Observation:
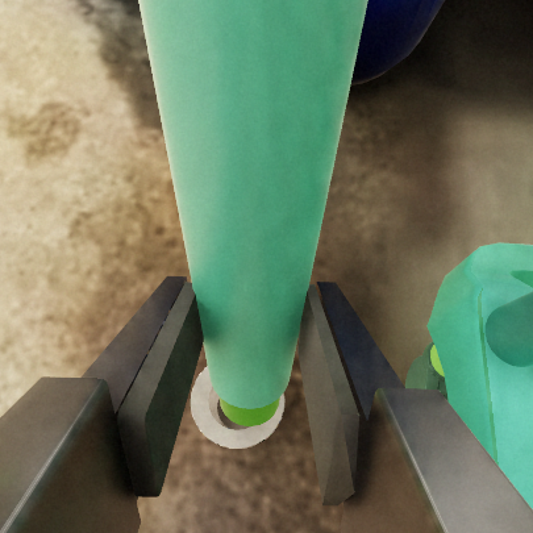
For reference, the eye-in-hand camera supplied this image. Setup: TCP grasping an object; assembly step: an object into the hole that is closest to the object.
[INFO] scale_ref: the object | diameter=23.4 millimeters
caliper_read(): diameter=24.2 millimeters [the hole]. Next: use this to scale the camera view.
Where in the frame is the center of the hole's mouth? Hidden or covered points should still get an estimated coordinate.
[237, 400]
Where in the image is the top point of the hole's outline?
[238, 371]
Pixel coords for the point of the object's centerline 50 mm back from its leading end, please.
[250, 299]
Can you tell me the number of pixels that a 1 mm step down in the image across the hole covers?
2.4
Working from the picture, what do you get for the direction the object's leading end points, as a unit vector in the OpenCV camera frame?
[-0.04, 0.52, 0.85]
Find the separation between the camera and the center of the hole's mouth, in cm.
14.9 cm
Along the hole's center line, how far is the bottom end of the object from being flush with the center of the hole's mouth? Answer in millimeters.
Hard to tell from nearly end-on: roughly 18 to 34 mm. A look from the side would help.
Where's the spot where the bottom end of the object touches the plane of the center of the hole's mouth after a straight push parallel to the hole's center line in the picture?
[249, 406]
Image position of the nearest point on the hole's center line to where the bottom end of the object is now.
[234, 392]
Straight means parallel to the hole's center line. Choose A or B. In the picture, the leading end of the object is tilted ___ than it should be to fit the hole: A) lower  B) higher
A
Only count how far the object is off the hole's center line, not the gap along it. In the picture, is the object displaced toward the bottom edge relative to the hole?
Yes
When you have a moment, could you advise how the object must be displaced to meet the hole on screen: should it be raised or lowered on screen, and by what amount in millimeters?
Raised, 2 mm
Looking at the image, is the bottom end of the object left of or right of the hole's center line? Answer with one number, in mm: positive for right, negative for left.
5
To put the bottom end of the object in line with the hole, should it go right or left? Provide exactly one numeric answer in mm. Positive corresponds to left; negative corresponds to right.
5
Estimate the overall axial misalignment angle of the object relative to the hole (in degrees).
20.0 degrees
